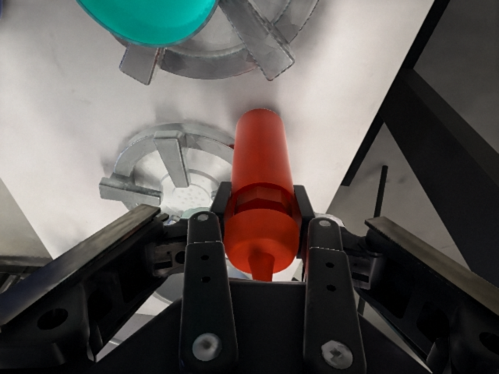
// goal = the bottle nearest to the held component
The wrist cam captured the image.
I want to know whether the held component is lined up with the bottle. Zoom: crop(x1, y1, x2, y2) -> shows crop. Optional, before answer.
crop(200, 170, 330, 300)
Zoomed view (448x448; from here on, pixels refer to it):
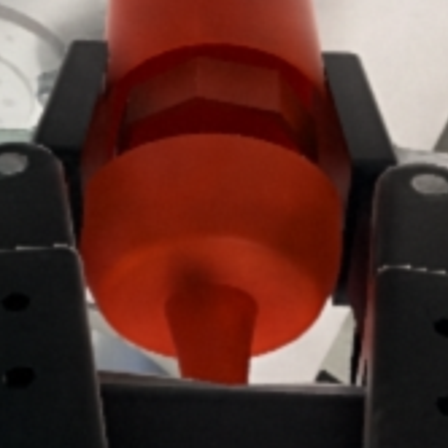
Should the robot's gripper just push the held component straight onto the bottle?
Yes. It's lined up and straight, so slide it straight on.
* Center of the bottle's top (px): [212, 168]
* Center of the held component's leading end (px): [209, 222]
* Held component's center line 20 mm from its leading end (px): [208, 358]
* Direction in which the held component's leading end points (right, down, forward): [0.04, -0.68, 0.74]
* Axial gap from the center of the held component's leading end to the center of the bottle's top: 0.011 m
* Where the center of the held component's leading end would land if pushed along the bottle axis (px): [211, 161]
